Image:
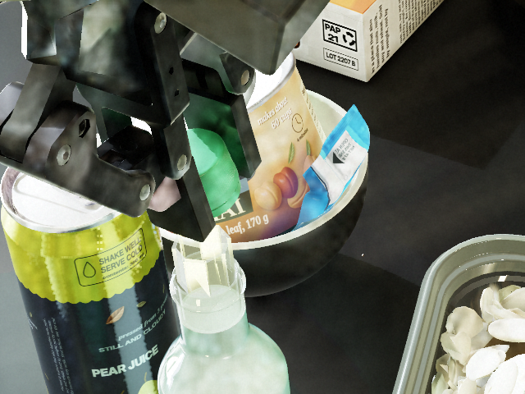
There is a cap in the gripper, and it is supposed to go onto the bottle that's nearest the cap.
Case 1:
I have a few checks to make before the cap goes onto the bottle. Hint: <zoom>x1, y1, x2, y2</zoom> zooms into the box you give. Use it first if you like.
<zoom>140, 110, 300, 270</zoom>
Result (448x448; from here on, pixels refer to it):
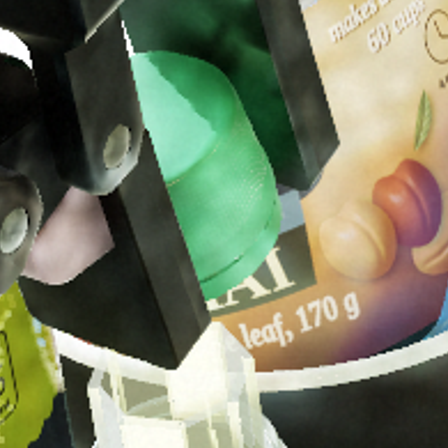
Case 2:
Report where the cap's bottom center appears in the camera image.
(184, 234)
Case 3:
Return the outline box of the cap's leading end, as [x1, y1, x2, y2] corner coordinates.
[87, 158, 281, 312]
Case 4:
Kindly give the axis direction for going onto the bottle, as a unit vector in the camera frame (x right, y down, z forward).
[0.09, 0.74, 0.67]
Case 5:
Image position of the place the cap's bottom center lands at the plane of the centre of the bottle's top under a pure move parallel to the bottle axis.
(200, 339)
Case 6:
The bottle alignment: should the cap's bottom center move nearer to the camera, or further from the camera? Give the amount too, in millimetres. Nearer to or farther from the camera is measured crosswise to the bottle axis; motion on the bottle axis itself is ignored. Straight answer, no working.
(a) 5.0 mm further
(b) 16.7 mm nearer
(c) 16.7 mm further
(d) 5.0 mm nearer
d
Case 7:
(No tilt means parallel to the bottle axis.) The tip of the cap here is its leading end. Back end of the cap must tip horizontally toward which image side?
Right
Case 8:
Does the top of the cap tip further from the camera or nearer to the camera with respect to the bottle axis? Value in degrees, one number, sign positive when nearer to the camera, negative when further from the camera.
4
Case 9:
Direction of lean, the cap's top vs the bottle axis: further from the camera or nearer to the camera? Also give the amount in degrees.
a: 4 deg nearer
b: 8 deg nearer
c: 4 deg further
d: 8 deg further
a
